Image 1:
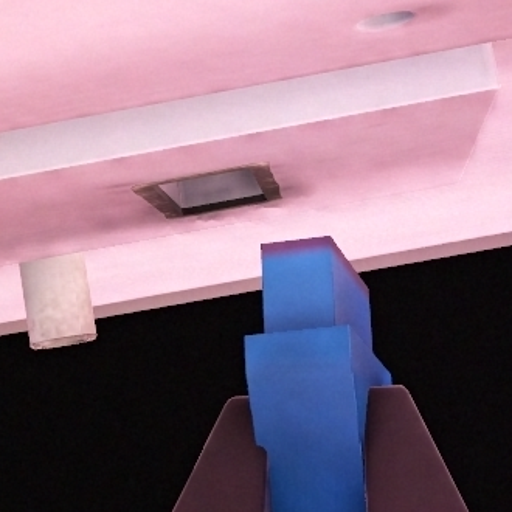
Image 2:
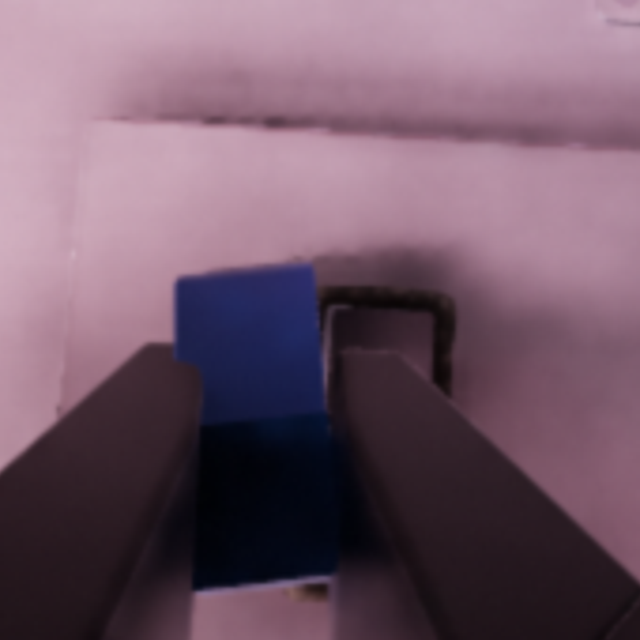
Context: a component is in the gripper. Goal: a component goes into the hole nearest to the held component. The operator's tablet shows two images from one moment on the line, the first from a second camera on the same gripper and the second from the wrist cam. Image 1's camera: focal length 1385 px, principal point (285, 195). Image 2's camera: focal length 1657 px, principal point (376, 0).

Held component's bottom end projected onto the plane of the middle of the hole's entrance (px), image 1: (302, 183)
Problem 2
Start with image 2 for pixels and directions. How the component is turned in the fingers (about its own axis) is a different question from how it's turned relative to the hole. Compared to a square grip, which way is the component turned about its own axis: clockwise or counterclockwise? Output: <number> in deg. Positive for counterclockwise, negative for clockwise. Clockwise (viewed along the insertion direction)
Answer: +8
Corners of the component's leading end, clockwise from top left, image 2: (204, 270), (291, 261), (315, 504), (228, 514)
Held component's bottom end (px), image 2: (260, 387)
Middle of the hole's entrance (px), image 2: (372, 442)
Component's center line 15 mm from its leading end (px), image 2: (259, 445)
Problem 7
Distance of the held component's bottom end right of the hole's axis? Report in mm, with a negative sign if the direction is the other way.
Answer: -8.0
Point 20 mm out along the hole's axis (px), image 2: (361, 460)
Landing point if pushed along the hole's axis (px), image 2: (271, 384)
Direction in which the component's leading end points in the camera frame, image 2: [-0.07, -0.02, 1.00]
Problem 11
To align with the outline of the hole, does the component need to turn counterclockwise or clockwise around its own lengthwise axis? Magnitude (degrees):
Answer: 9° clockwise
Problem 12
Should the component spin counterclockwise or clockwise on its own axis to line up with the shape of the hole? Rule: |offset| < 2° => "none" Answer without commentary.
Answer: Clockwise
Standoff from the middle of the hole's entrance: 8.3 mm
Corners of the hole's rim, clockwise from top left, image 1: (150, 186), (250, 167), (267, 199), (182, 215)
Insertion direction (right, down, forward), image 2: [0.04, 0.20, 0.98]
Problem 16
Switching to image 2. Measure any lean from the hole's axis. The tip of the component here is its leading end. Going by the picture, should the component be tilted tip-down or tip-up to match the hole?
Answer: tip-down
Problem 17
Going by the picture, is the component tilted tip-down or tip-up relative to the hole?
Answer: tip-up
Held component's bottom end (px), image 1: (317, 267)
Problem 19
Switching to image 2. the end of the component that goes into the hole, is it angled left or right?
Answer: left
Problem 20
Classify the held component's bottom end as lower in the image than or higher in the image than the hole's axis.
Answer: Higher
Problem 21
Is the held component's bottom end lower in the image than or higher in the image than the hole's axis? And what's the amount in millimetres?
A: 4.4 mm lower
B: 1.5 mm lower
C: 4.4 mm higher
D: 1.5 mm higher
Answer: C
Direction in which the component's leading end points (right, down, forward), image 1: [-0.04, -0.94, 0.34]
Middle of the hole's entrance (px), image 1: (213, 193)
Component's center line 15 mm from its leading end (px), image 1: (325, 423)
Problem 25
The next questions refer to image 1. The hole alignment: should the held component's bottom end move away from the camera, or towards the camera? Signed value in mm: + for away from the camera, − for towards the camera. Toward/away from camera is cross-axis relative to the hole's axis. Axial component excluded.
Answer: -3.4
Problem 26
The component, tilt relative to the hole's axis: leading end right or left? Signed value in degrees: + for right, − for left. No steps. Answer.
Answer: +7
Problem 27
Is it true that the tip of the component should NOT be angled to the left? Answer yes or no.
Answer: no
